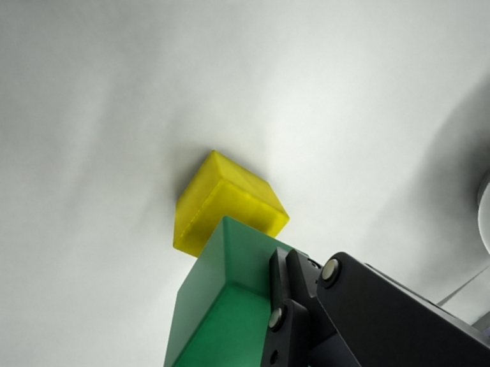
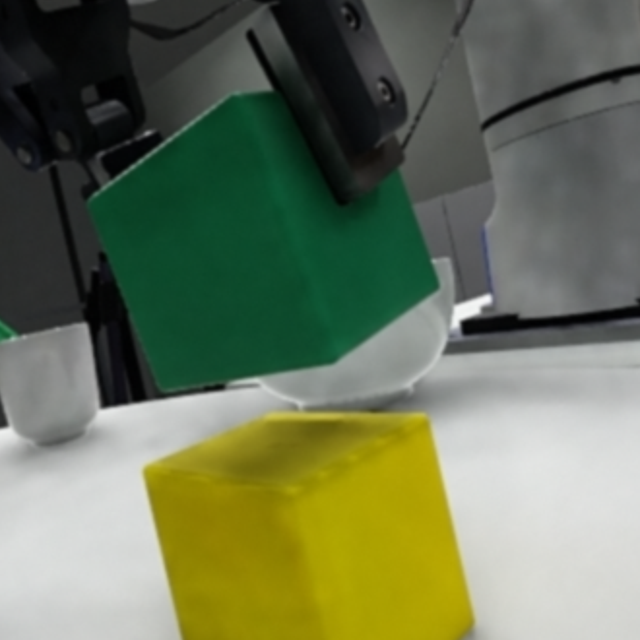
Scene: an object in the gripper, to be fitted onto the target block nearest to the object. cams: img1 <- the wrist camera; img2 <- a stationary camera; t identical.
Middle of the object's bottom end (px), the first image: (243, 272)
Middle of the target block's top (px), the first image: (232, 233)
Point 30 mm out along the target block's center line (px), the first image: (242, 271)
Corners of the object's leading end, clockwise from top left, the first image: (224, 212), (309, 253), (259, 323), (176, 291)
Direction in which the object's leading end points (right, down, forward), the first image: [-0.10, -0.32, 0.94]
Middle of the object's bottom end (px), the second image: (297, 343)
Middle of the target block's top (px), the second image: (277, 439)
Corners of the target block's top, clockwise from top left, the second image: (137, 466), (271, 410), (431, 411), (287, 490)
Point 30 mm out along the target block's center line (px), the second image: (248, 316)
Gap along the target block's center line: 21.3 mm
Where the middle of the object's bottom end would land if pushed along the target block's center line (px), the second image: (317, 432)
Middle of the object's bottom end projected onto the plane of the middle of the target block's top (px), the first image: (236, 246)

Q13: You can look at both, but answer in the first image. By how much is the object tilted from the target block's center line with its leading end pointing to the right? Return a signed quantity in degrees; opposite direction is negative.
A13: +4

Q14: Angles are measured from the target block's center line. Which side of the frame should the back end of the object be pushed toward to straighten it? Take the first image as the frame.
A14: Right

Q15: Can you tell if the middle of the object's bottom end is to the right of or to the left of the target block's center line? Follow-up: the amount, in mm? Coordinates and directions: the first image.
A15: 0.2 mm right

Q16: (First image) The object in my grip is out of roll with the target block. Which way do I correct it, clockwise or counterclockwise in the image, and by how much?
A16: Clockwise, by 5°.

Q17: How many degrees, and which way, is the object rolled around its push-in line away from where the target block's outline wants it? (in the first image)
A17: 5° counterclockwise.

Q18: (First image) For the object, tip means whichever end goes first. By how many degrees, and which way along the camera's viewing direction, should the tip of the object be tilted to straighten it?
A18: 8° toward the camera

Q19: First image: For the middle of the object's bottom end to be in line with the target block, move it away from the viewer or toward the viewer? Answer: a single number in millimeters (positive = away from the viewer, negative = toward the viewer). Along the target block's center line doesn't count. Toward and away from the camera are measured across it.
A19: -9.5

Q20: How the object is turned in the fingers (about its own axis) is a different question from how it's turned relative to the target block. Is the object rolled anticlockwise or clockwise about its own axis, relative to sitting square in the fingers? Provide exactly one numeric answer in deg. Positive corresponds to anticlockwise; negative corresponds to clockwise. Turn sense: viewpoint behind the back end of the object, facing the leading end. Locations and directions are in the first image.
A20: +1
